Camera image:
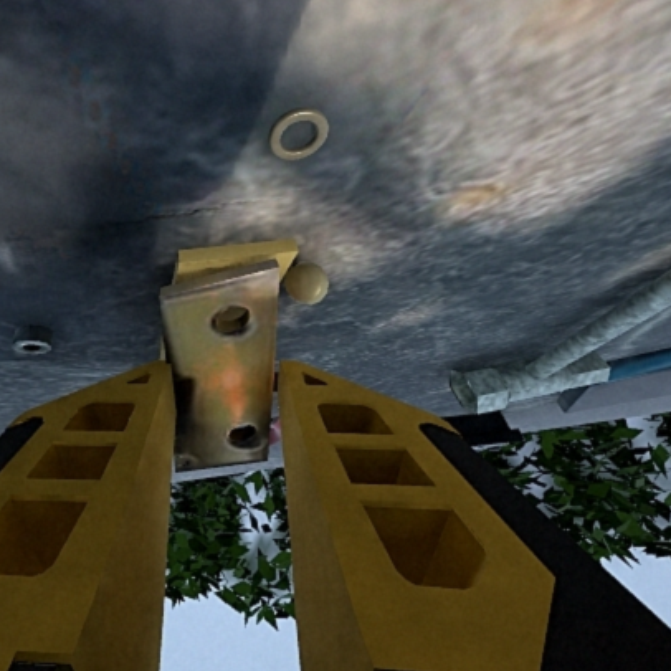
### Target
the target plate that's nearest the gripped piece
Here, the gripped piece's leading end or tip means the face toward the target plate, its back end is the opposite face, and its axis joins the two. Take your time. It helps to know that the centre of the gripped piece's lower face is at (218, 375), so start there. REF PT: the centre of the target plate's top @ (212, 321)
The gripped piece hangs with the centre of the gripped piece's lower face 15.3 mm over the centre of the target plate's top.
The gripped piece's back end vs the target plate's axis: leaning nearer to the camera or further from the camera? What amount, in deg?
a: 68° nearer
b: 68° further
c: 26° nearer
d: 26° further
c

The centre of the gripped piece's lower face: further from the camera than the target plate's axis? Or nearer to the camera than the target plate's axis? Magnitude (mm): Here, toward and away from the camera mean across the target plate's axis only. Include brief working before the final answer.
Leading end at (218, 375), target plate at (212, 321)
Gap along the axis ≈ 15.3 mm
Pushed straight on, it lands at (212, 321)
Its miss has a component of 0.6 px nearer to the camera
Scale that way ≈ 1.44 px/mm
Offset = 0.6 / 1.44 = 0.4 mm
Final answer: Nearer, 0.4 mm

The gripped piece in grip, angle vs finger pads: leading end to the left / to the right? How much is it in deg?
Hard to tell from this view: somewhere between 11° left and 17° right. I'd look again from closer, or from another side.

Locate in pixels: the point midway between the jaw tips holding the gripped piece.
(226, 371)

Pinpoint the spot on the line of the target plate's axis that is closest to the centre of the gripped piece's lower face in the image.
(219, 375)

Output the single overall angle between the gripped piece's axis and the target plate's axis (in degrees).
26°
